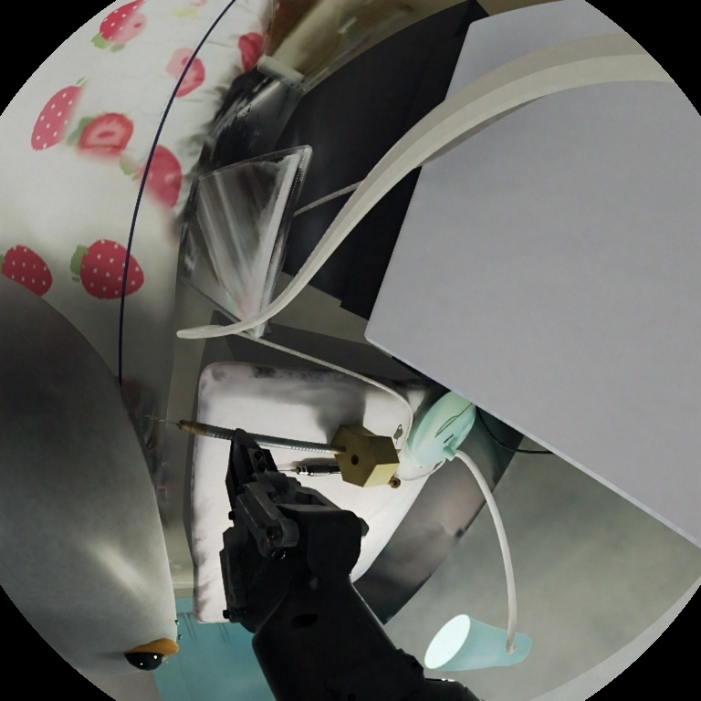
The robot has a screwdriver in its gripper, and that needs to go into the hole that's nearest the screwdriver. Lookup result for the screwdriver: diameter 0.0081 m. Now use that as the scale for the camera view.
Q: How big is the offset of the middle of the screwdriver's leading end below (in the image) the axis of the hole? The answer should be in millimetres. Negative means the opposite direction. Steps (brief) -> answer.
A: Leading end at (344, 450), hole at (354, 459)
Gap along the axis ≈ 8.2 mm
Pushed straight in, it lands at (351, 450)
Its miss has a component of 9.7 px up in the image
Scale that way ≈ 1.11 px/mm
Offset = 9.7 / 1.11 = 8.7 mm
Answer: -8.7
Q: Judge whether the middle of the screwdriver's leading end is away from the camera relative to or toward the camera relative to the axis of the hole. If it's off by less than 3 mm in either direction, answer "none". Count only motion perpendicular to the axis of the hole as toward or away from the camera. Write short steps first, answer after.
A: Leading end at (344, 450), hole at (354, 459)
Gap along the axis ≈ 8.2 mm
Pushed straight in, it lands at (351, 450)
Its miss has a component of 3.2 px away from the camera
Scale that way ≈ 0.77 px/mm
Offset = 3.2 / 0.77 = 4.2 mm
Answer: away
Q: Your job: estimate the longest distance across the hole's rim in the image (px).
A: 11
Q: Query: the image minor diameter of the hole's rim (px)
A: 7
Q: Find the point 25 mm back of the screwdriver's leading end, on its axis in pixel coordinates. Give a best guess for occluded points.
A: (321, 447)
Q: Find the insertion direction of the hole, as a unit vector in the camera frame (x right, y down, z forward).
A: [0.74, 0.23, 0.63]
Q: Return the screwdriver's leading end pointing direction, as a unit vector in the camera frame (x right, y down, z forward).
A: [0.75, 0.28, 0.60]
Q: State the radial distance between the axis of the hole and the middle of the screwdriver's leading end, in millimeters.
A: 9.7
